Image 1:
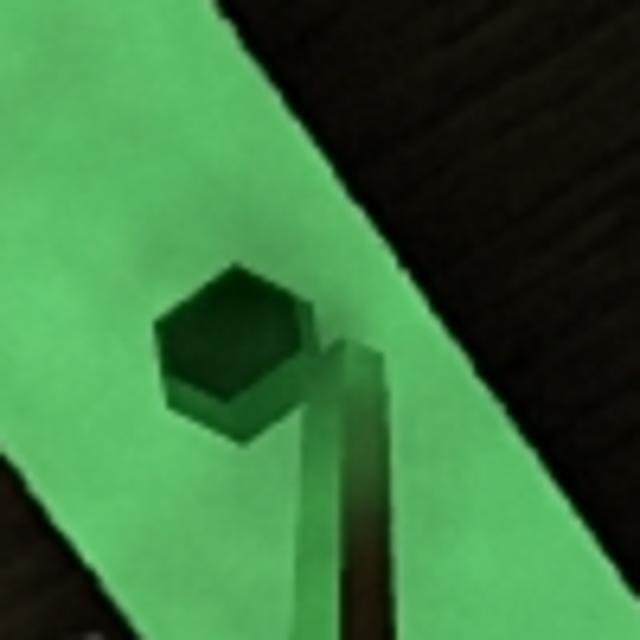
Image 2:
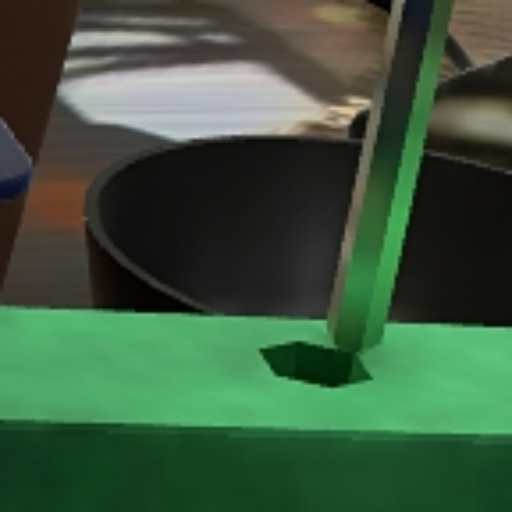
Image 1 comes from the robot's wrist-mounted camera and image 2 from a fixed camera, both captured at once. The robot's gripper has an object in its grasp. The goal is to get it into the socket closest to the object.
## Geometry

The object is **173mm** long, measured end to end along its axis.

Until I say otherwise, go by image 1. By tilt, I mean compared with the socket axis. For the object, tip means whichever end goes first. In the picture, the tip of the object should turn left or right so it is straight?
left
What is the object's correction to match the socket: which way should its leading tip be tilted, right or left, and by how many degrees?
Left, 3.6 degrees
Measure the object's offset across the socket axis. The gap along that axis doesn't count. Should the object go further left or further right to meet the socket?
left
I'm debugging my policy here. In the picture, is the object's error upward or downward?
Downward
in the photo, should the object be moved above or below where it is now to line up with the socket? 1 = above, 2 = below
1
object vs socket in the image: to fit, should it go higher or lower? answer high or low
high
